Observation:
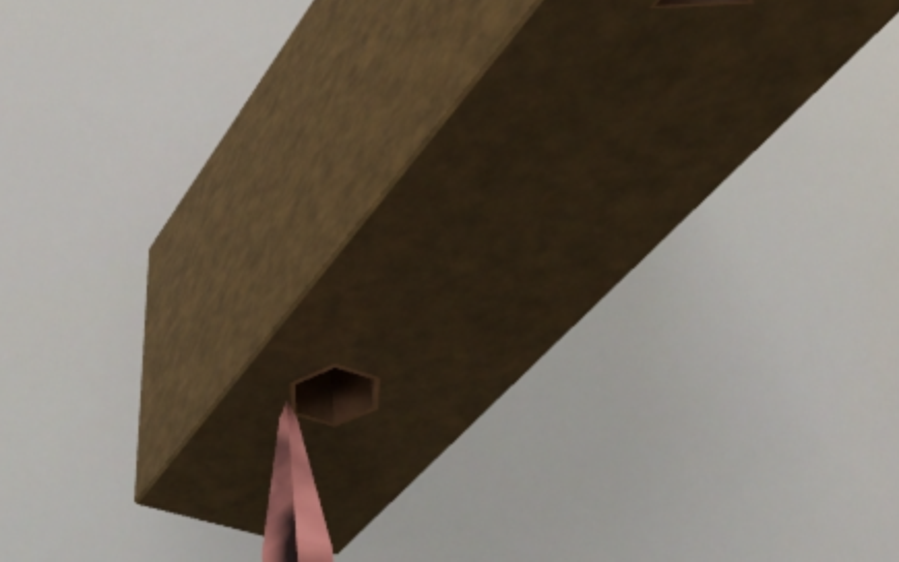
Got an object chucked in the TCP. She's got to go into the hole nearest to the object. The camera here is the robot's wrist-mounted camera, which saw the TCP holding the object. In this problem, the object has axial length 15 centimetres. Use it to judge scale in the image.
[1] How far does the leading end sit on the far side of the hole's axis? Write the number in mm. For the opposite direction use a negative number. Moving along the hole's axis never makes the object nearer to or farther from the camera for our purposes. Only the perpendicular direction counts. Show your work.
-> Leading end at [286, 399], hole at [334, 396]
Gap along the axis ≈ 1.8 mm
Pushed straight in, it lands at [286, 385]
Its miss has a component of 13.3 px closer to the camera
Scale that way ≈ 5.88 px/mm
Offset = 13.3 / 5.88 = 2.3 mm
Final answer: -2.3
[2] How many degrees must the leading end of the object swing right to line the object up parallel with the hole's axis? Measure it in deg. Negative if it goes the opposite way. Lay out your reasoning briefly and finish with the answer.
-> Leading end at [286, 399]
10 mm back along its center line: [292, 476]
If it were straight, that would be at [290, 485]
The difference has a component of 2.4 px right
At about 10.47 px/mm, that's 2.4 / 10.47 = 0.2 mm
Its rear end leans asin(0.2 / 10) = 1° that way, so its leading end points left
Final answer: +1
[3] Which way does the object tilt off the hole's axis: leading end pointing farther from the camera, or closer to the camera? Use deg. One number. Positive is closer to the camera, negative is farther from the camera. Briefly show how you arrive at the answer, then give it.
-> If it were straight, the object would be seen about 54° from end-on
It's seen about 46° from end-on
Its rear end leans 54 - 46 = 8° closer to the camera, so its leading end points farther from the camera
Final answer: -8
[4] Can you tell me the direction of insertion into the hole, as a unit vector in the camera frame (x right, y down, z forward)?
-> [-0.02, -0.68, 0.73]
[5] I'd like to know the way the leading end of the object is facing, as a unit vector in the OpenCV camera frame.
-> [-0.04, -0.58, 0.82]
